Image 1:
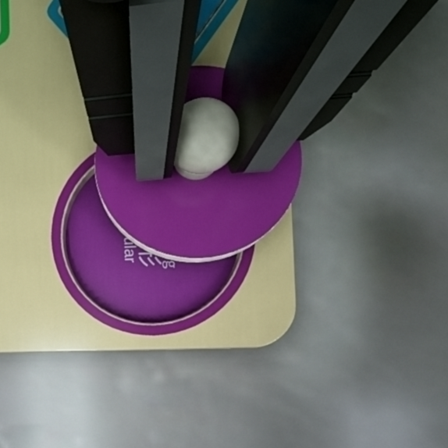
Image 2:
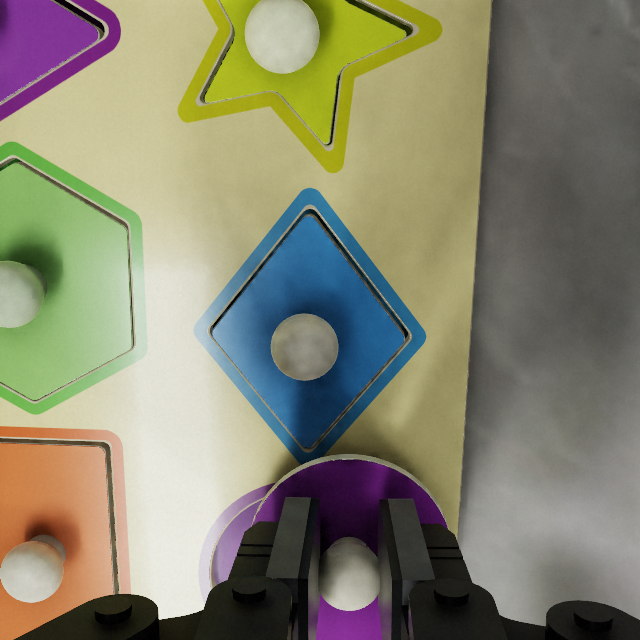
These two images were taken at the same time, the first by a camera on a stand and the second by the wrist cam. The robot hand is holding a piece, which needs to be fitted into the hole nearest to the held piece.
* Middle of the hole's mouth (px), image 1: (150, 233)
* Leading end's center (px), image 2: (349, 550)
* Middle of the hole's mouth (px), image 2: (306, 579)
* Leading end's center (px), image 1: (193, 166)
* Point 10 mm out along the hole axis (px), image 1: (151, 223)
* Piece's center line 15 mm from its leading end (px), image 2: (348, 586)
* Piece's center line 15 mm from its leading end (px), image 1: (206, 122)
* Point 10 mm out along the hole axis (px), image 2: (303, 607)
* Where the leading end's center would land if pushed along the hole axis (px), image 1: (188, 179)
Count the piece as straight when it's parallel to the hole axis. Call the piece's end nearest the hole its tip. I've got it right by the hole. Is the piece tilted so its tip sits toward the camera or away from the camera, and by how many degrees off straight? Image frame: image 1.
Tip toward the camera, 5°
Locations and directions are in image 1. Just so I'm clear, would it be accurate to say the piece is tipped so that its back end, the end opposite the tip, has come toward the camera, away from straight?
No
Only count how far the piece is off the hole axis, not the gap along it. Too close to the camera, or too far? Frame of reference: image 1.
Too far.
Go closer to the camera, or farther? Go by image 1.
Closer.
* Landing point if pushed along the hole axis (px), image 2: (350, 531)
